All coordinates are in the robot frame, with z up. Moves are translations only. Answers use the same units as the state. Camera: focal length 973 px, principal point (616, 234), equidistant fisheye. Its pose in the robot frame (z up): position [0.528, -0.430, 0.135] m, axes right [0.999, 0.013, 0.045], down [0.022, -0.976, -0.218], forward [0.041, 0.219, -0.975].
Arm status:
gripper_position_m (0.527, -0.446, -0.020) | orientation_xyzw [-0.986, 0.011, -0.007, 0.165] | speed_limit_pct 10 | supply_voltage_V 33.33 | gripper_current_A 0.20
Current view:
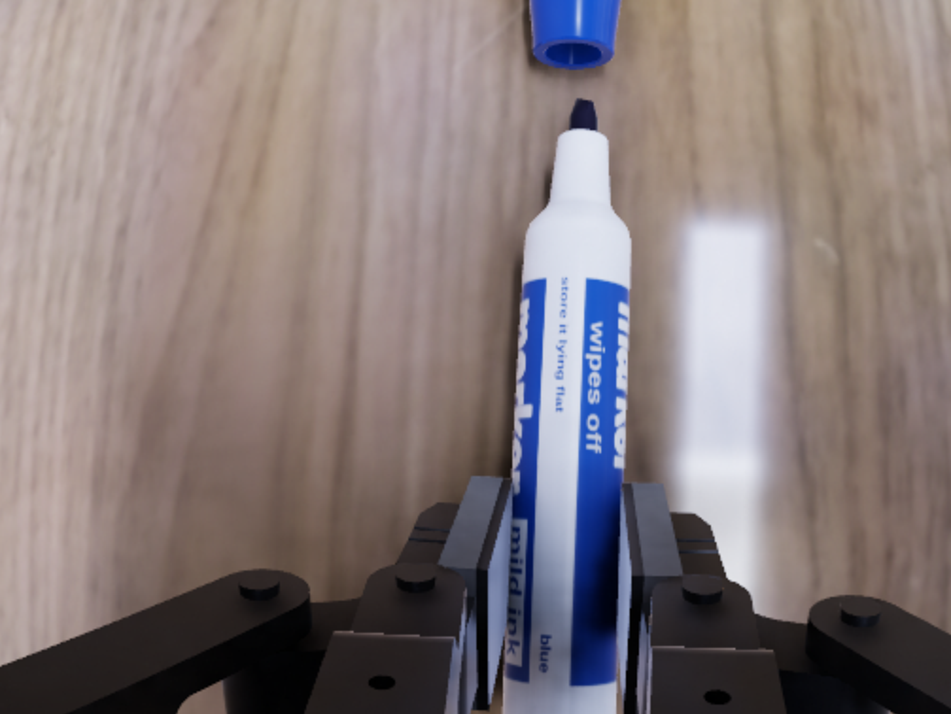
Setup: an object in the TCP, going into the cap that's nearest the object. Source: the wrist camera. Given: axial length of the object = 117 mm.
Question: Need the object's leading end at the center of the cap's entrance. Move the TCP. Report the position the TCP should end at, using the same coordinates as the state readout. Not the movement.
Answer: (0.525, -0.436, -0.023)

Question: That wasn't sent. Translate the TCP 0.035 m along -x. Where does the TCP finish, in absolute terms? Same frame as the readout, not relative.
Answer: (0.492, -0.446, -0.020)
